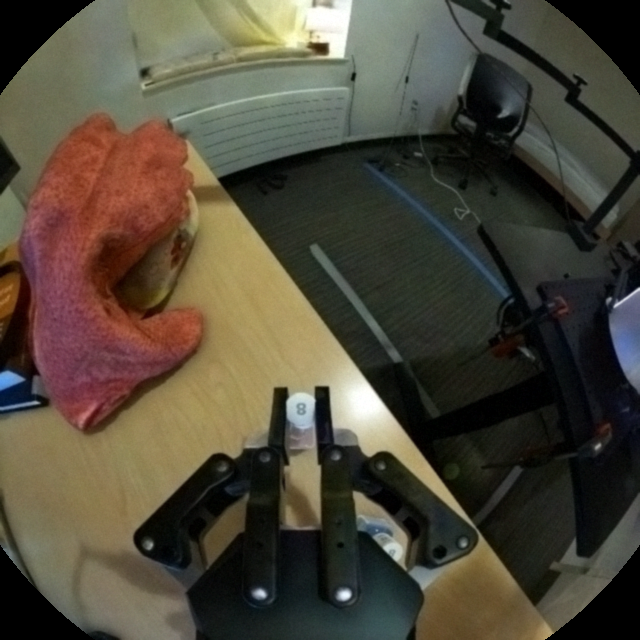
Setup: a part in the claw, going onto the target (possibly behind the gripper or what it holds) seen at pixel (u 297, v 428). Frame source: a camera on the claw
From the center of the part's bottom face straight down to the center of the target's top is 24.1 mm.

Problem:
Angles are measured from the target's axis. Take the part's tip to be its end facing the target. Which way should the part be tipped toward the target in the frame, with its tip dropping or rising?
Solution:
dropping
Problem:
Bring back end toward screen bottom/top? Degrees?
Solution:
Toward screen top, 2°
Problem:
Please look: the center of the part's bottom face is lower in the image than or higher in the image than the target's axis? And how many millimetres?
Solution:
higher, 7.0 mm
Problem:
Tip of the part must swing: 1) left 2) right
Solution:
1
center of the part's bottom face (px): (303, 414)
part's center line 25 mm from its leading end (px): (301, 409)
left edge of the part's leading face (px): (288, 413)
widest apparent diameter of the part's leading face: 30 px
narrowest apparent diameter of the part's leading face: 29 px
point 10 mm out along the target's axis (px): (297, 427)
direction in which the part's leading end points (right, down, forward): [-0.02, 0.43, 0.90]
